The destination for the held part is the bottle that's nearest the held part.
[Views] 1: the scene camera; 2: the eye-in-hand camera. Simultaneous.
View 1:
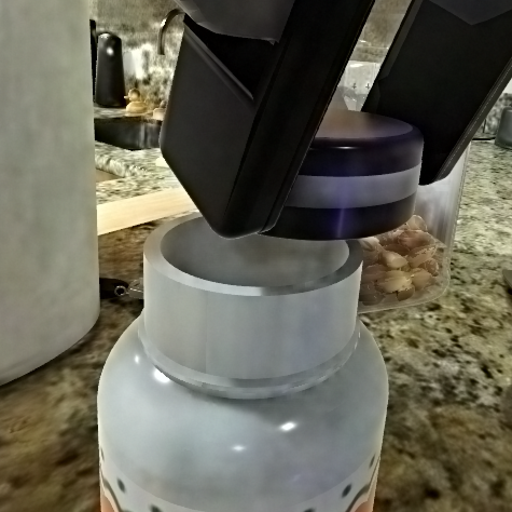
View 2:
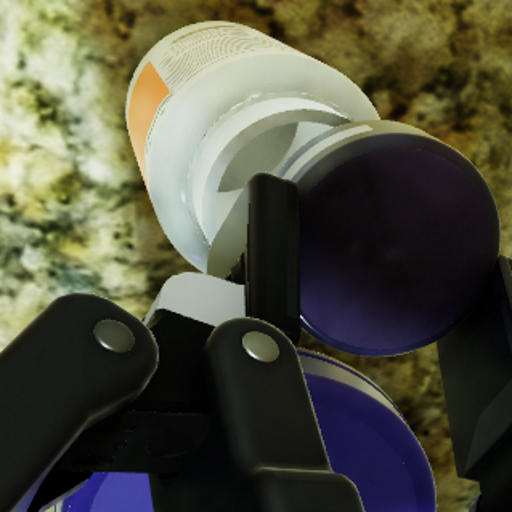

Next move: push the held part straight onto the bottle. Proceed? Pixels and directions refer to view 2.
No. Move the held part 10.9 mm left and 3.4 mm up in the image. Then slide it straight on.
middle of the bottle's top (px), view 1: [257, 241]
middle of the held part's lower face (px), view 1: [304, 197]
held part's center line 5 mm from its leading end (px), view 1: [306, 171]
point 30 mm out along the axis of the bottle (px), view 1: [267, 57]
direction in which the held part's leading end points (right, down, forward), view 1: [-0.07, 0.96, 0.27]
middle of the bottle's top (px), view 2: [301, 205]
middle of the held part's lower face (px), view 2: [368, 227]
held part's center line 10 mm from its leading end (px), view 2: [384, 243]
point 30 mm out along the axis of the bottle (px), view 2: [347, 255]
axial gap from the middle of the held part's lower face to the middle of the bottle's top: 5.7 mm
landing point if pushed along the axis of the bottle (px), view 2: [359, 218]
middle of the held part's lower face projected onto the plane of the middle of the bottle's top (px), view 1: [302, 227]
